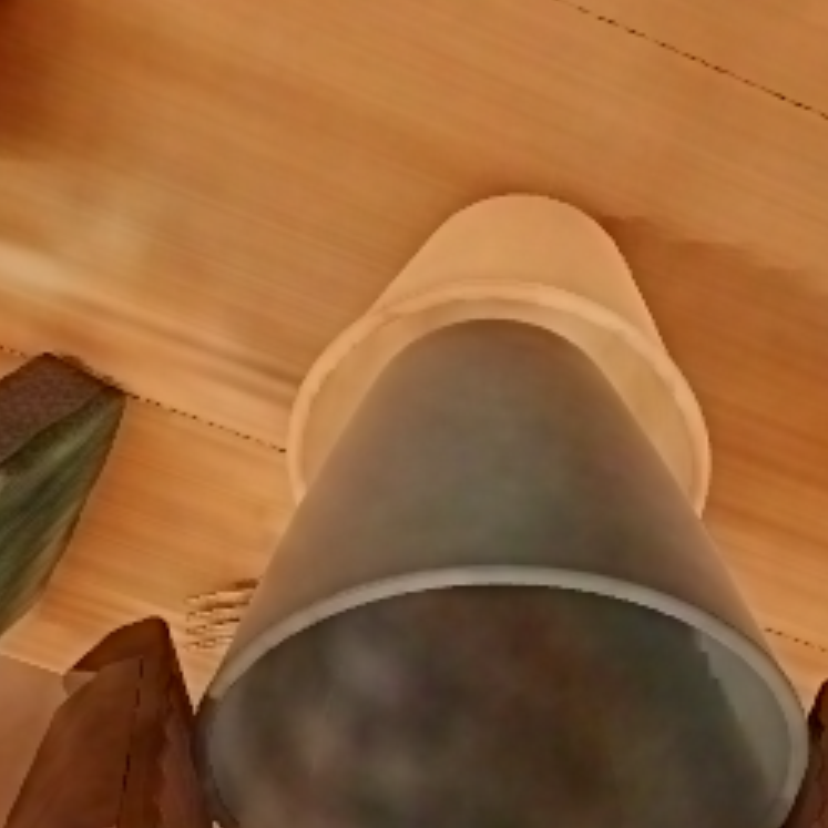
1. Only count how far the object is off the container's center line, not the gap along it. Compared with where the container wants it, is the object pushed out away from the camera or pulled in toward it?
Pulled in
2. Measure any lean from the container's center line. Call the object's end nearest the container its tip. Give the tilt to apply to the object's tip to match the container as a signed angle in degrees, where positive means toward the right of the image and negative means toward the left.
+6°
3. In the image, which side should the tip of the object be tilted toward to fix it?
Right
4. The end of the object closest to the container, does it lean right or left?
It leans left.
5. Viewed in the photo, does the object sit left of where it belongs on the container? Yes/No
Yes
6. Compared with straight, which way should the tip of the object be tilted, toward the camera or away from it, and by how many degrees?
Away from the camera, 4°
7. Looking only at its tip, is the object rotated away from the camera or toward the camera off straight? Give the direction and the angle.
Toward the camera, 4°
